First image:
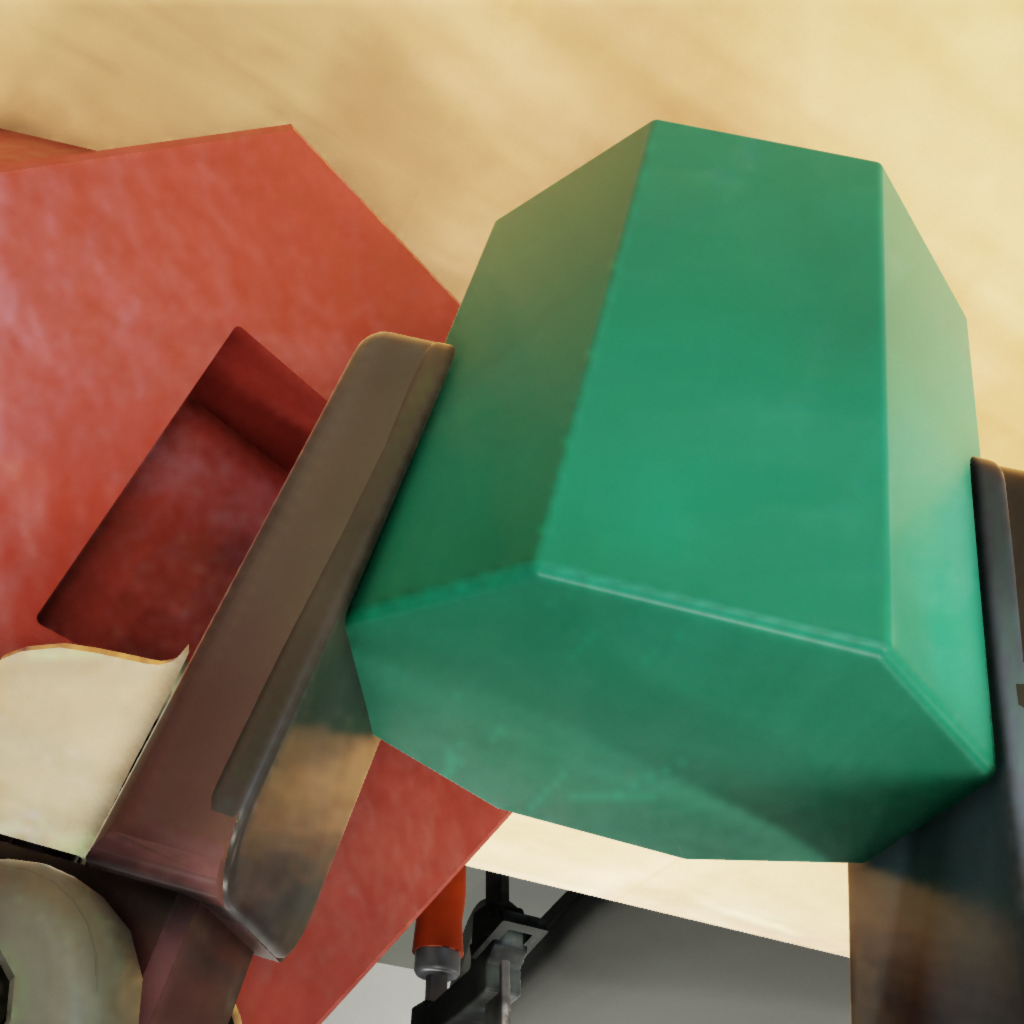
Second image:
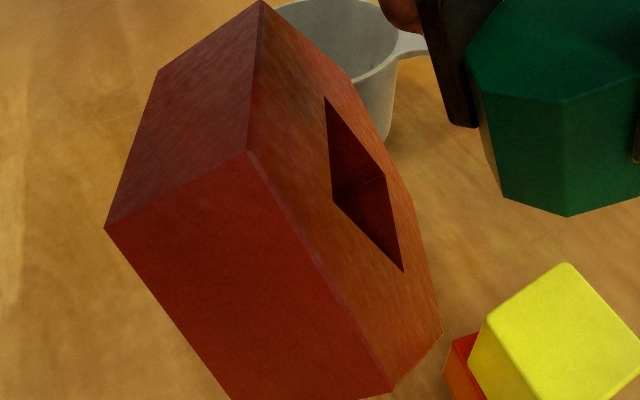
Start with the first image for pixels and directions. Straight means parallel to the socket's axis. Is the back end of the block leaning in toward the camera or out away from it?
away
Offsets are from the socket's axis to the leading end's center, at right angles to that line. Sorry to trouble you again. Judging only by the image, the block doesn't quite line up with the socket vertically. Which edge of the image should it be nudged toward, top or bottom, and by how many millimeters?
Top, 3.5 mm
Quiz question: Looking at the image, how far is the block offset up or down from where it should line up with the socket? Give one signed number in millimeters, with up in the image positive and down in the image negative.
-3.5 mm
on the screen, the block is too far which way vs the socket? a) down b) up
a
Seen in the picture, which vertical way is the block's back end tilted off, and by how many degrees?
Up, 6°
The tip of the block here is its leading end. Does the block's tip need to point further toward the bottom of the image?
No
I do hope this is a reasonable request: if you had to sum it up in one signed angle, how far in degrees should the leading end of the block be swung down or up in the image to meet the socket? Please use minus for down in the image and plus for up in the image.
+6°
